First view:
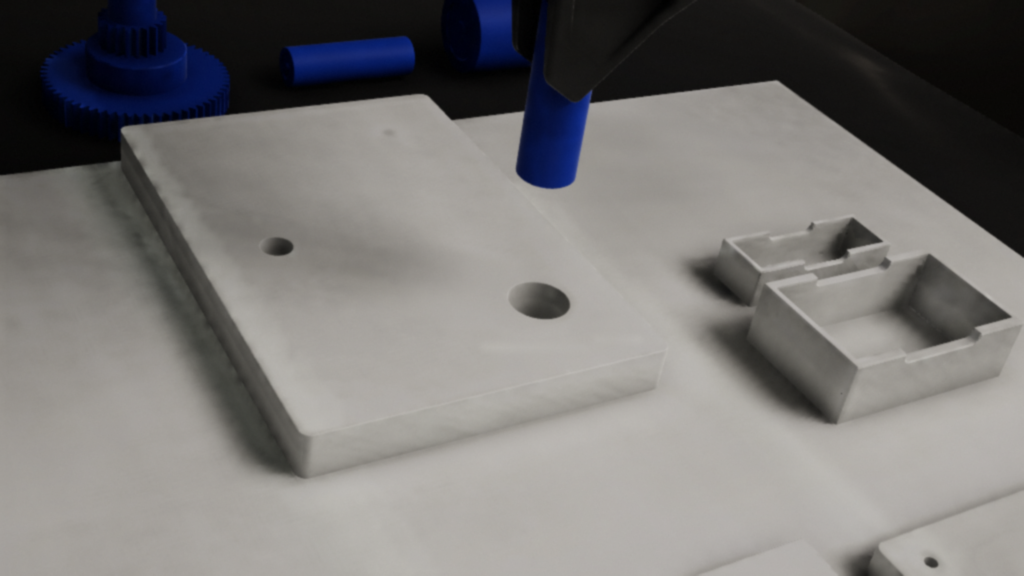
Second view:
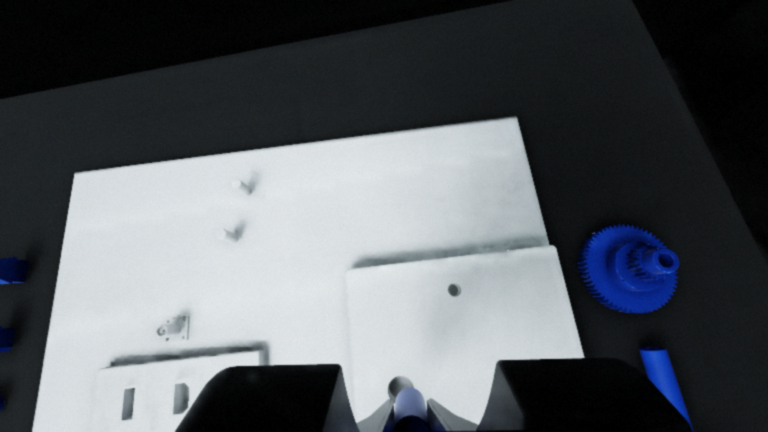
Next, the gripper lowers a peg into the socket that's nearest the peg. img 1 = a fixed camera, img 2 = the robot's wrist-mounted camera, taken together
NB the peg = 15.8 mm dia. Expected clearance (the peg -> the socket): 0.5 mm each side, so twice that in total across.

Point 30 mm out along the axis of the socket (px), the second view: (400, 404)
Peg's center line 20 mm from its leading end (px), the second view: (410, 415)
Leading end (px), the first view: (545, 173)
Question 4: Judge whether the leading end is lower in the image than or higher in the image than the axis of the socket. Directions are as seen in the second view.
Higher
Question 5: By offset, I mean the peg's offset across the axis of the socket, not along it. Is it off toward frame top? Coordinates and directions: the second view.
Yes
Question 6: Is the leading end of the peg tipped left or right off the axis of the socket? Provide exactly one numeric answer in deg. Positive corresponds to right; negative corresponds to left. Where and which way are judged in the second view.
0
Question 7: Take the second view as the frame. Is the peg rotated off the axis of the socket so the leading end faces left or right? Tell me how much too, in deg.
0 deg
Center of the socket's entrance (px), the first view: (538, 299)
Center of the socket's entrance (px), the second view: (401, 390)
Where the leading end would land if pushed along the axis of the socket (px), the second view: (408, 386)
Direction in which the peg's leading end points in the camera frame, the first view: [-0.13, 0.81, 0.58]
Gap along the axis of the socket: 37.4 mm
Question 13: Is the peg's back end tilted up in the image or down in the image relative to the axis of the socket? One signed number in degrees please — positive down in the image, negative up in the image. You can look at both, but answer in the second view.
-1
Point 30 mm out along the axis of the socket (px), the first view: (557, 207)
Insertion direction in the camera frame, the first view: [-0.15, 0.81, 0.56]
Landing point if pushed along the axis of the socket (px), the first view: (522, 290)
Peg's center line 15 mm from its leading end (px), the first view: (554, 123)
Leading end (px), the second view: (410, 403)
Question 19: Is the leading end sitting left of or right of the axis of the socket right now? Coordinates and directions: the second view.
Right
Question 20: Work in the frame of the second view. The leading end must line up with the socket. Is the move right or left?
Left
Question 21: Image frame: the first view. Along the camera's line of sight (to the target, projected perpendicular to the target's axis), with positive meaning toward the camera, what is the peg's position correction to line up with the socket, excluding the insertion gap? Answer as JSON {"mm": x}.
{"mm": 3.1}
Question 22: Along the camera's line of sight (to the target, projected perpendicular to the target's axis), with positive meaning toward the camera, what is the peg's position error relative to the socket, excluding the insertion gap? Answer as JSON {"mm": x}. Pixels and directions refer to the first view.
{"mm": -3.1}
